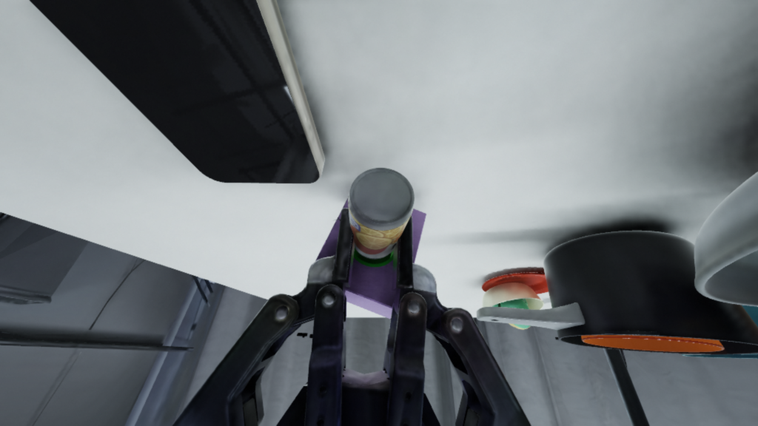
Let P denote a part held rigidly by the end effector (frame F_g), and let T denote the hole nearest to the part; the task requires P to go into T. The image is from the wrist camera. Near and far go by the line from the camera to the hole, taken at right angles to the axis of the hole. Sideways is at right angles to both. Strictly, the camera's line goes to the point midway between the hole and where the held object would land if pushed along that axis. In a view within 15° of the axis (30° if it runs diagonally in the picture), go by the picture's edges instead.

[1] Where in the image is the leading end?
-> [374, 237]

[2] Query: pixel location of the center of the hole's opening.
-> [373, 241]

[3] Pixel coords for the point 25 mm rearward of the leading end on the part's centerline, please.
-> [377, 220]

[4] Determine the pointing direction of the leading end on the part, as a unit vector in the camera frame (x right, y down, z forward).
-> [-0.08, 0.44, 0.90]

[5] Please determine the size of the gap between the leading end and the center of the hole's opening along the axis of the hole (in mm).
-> 6.4

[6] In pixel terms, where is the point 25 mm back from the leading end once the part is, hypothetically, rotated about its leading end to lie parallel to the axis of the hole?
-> [384, 216]

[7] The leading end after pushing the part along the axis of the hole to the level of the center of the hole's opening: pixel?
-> [372, 241]

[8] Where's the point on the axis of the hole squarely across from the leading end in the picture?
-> [375, 237]

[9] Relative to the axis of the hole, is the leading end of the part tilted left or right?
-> Right

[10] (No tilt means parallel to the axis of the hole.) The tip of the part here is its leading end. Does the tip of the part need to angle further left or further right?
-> Further left

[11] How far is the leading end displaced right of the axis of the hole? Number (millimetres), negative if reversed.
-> -0.6

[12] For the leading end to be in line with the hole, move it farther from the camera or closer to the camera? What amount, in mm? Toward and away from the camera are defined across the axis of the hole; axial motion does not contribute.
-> 0.4 mm farther

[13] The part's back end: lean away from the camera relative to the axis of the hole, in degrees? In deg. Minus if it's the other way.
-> -8

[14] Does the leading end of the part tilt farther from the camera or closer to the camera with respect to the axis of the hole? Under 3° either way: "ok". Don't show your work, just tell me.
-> Farther

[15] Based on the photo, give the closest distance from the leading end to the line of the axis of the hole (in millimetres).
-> 0.7
